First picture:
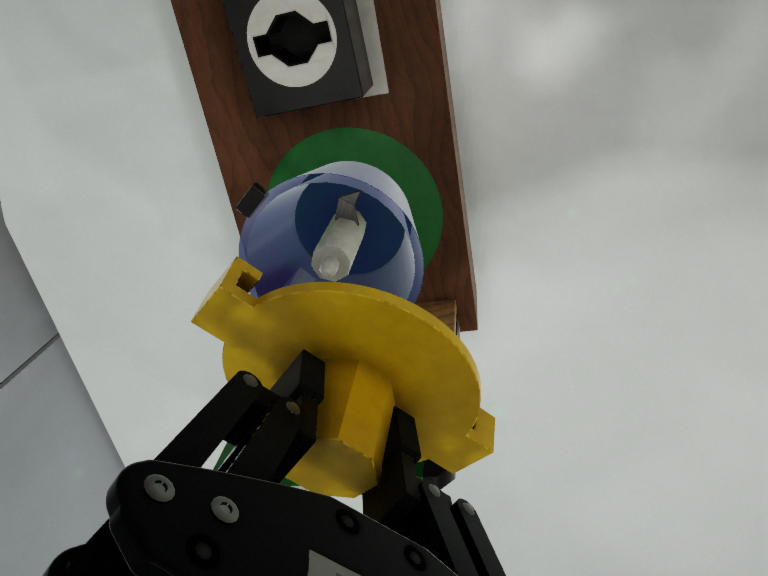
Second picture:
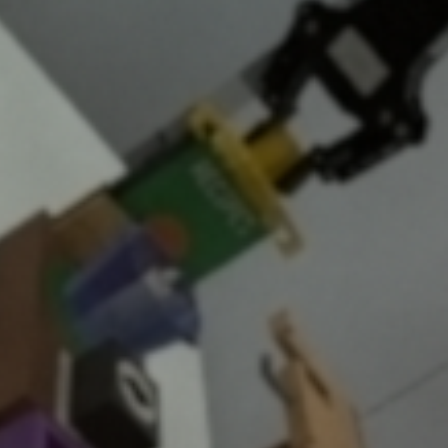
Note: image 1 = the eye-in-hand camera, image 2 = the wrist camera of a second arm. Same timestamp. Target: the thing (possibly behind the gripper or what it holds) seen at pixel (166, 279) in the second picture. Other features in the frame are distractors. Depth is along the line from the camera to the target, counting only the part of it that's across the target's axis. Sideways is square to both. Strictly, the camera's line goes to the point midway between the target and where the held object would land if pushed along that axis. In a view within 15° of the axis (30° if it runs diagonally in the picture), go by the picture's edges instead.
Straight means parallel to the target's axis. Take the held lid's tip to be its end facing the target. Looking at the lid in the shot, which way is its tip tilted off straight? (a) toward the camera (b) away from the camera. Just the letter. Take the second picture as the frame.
a
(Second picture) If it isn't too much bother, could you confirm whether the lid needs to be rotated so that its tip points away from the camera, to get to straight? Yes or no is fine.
Yes
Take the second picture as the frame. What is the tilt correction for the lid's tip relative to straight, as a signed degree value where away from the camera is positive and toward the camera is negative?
+14.6°
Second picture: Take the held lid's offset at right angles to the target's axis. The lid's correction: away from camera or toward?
Away from the camera.
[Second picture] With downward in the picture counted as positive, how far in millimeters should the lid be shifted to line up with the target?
+18.6 mm
